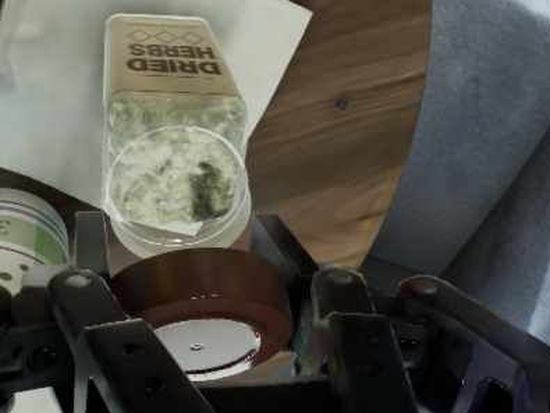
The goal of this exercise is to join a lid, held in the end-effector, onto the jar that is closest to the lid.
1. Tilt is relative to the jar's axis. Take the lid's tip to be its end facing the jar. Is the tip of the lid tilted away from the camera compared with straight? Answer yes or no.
no
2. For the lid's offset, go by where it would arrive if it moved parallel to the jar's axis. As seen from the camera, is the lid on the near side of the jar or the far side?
far
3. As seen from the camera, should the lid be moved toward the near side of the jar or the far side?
near
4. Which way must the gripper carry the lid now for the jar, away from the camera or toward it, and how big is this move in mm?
Toward the camera, 6.9 mm.
